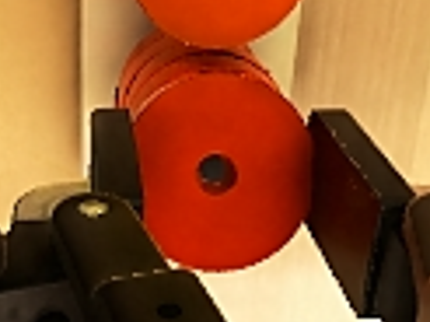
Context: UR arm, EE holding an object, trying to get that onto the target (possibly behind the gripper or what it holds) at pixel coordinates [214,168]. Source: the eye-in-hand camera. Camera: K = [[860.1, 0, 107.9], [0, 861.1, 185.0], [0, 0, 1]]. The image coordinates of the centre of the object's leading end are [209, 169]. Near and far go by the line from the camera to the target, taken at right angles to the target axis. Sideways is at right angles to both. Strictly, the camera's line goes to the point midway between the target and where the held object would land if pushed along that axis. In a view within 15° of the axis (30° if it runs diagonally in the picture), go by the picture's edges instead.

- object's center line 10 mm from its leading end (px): [219, 173]
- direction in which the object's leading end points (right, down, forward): [-0.06, -0.10, 0.99]
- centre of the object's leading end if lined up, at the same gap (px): [220, 185]
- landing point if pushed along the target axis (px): [204, 153]
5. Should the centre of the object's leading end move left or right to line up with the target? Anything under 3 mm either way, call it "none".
none
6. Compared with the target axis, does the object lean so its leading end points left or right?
left
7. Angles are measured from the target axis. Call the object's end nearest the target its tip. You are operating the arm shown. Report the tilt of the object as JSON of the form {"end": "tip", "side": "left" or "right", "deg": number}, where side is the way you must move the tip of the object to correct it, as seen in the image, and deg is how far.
{"end": "tip", "side": "right", "deg": 8}
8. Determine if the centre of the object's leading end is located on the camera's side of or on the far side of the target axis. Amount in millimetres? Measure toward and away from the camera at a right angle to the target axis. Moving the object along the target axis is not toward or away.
camera's side, 3.9 mm
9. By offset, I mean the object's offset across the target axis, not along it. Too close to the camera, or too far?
Too close.
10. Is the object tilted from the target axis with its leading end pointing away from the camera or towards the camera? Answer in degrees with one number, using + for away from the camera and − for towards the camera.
17
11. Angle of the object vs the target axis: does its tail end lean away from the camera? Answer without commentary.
no
